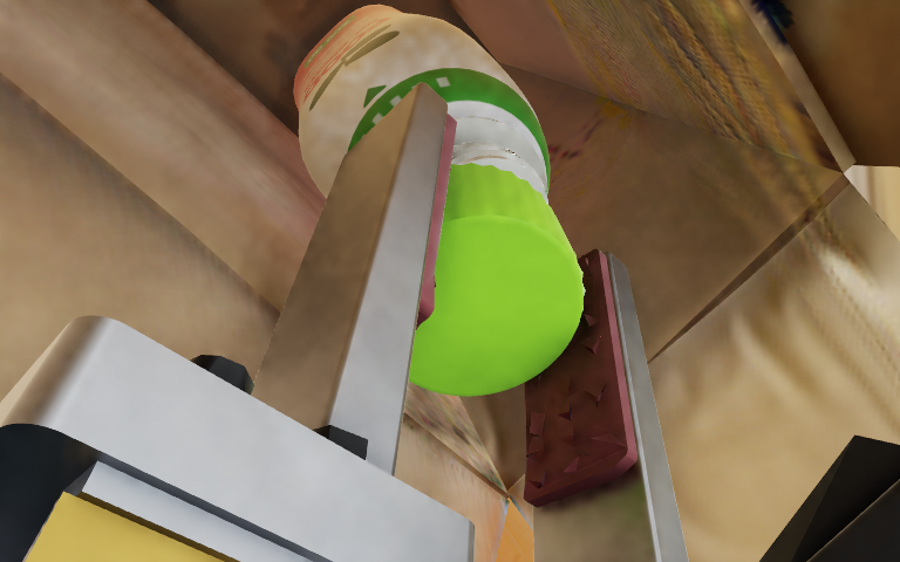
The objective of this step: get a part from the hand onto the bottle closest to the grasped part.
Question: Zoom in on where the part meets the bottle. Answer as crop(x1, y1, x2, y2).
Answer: crop(270, 50, 670, 450)
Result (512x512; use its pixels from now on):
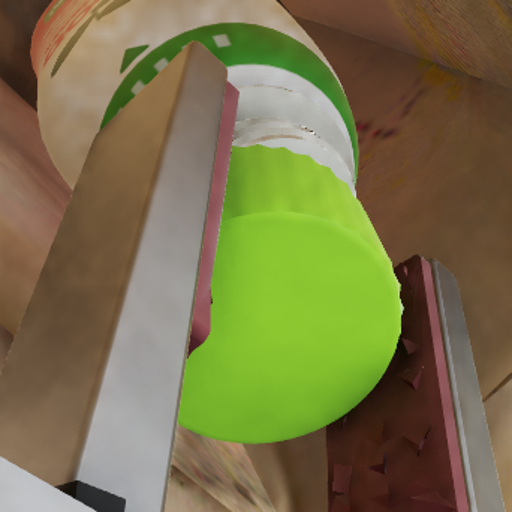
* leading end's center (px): (246, 265)
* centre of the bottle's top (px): (279, 219)
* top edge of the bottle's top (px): (281, 137)
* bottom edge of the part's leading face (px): (243, 370)
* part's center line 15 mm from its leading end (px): (265, 331)
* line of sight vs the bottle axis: 24 degrees
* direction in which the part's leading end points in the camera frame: [-0.12, -0.51, 0.85]
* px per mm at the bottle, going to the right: 6.4
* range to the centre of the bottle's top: 13.3 cm
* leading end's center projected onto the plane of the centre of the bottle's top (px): (209, 208)
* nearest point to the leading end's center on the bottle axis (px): (329, 277)
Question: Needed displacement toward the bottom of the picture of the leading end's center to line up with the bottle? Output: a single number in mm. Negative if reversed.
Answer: 2.5
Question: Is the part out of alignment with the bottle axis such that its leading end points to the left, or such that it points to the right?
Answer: right
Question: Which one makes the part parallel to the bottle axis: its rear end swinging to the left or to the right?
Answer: right
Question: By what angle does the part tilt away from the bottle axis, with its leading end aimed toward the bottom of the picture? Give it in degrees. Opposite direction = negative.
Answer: -7
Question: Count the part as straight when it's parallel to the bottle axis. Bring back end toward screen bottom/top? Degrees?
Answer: Toward screen top, 7°
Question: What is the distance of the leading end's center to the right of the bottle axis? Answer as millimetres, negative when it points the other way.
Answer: -10.8
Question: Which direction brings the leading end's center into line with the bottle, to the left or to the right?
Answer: right
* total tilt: 9 degrees
